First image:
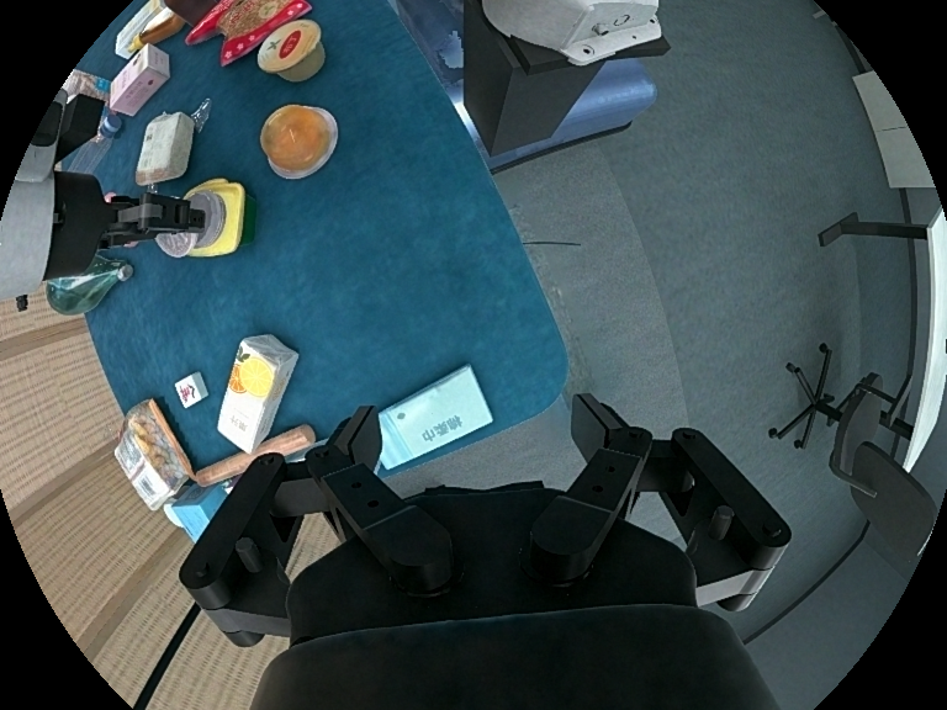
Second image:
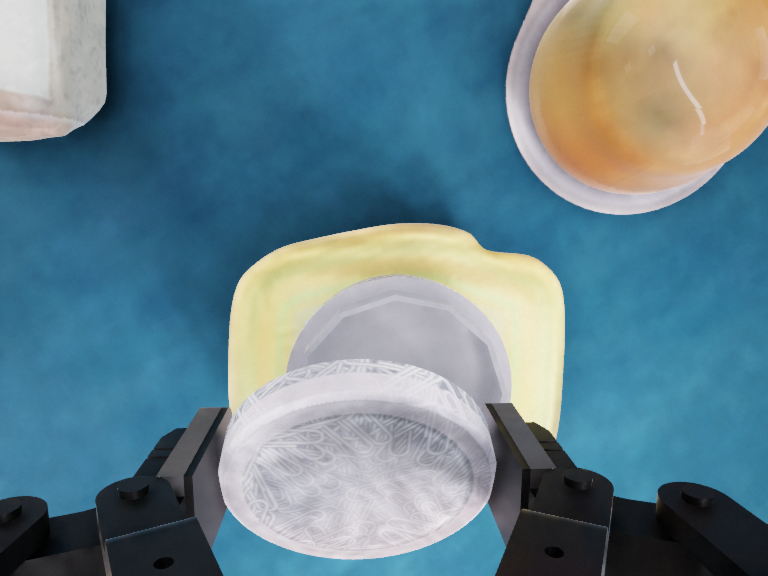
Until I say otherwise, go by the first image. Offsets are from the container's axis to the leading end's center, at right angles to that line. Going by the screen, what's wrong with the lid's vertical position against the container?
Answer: It's low
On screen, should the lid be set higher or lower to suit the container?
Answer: higher
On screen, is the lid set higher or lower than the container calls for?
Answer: lower
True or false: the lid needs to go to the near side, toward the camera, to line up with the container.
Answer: True
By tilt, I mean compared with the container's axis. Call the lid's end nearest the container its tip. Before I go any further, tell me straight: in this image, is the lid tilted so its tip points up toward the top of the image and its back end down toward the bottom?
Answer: Yes
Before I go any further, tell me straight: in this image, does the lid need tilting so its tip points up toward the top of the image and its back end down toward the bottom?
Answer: No
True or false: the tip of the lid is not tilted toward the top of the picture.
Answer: False
